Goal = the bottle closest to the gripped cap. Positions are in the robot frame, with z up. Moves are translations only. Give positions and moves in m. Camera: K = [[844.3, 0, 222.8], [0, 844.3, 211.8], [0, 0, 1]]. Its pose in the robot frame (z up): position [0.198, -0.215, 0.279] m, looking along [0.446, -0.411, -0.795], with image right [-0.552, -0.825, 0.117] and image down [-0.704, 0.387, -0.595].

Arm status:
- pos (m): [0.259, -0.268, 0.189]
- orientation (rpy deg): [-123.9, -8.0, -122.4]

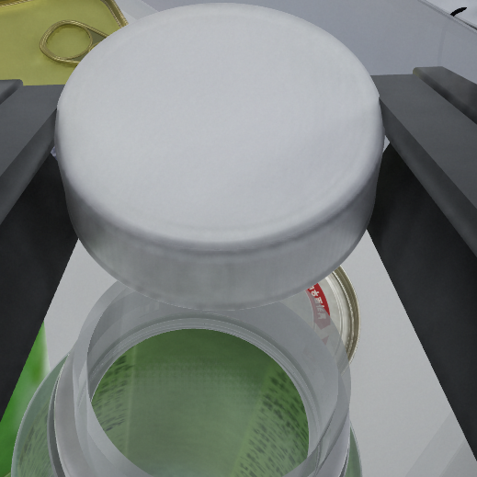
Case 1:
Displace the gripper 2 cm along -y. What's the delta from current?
[0.000, -0.020, 0.000]
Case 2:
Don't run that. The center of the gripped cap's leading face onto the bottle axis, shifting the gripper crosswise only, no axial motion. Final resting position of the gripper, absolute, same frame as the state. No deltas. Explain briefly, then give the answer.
Now at [0.259, -0.268, 0.189]
Move by [-0.019, 0.012, 0.000]
x: 0.259 - 0.019 = 0.240
y: -0.268 + 0.012 = -0.256
z: 0.189 + 0.000 = 0.189
Final answer: [0.240, -0.256, 0.189]
